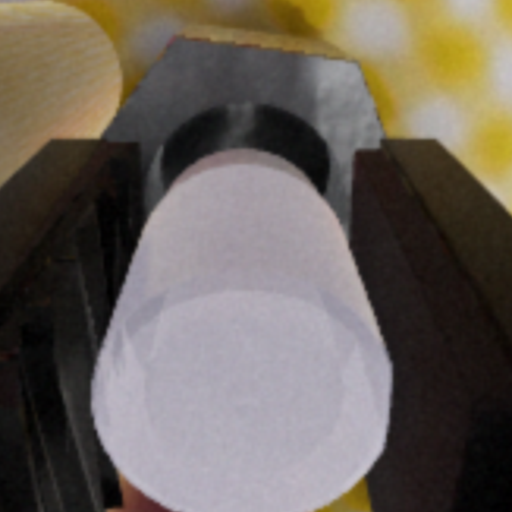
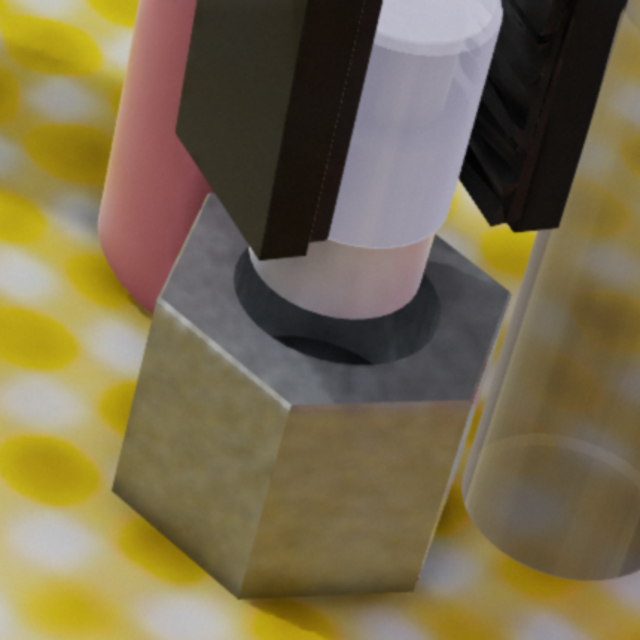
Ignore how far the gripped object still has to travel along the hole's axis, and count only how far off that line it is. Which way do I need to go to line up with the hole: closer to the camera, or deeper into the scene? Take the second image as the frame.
Closer to the camera.
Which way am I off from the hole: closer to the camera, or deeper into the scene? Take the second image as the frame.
Deeper into the scene.
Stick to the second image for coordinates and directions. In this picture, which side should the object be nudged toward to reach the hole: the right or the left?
It should be nudged toward the right.
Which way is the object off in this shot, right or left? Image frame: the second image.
It's off to the left.
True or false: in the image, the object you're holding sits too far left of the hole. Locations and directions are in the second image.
True
